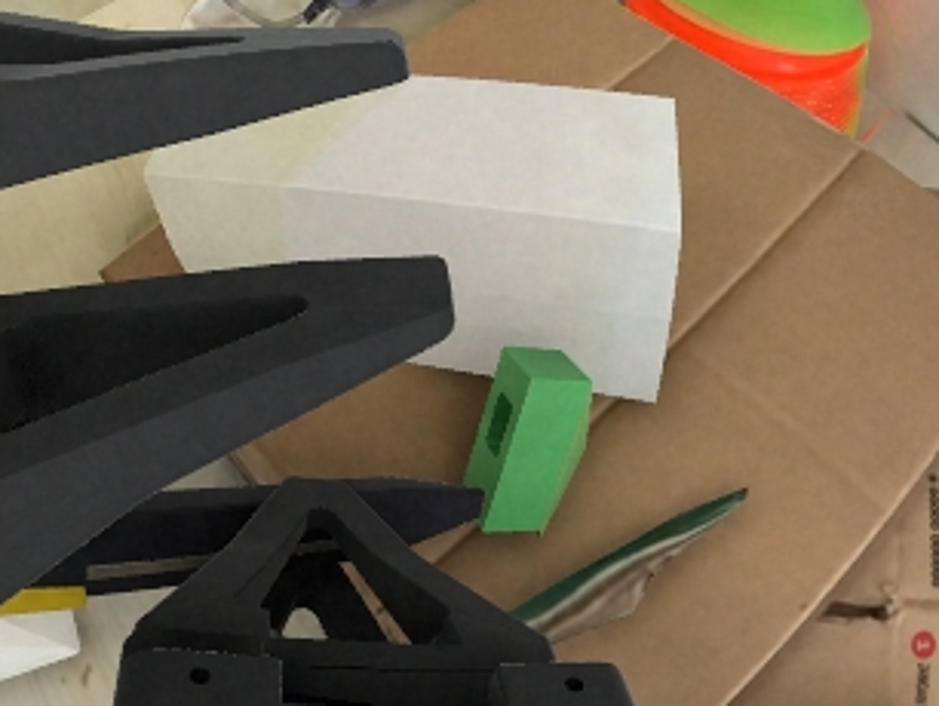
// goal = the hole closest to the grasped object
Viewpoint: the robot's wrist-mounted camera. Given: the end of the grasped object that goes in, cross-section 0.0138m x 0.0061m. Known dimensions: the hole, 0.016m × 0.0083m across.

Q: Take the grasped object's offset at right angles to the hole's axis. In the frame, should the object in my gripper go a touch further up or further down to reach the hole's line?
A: up

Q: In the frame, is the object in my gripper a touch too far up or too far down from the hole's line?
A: down

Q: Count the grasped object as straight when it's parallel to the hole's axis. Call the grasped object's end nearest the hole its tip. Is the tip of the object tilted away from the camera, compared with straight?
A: Yes

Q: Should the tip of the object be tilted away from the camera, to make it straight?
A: No

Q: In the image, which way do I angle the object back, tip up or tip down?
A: Tip down

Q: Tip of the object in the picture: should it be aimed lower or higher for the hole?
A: lower
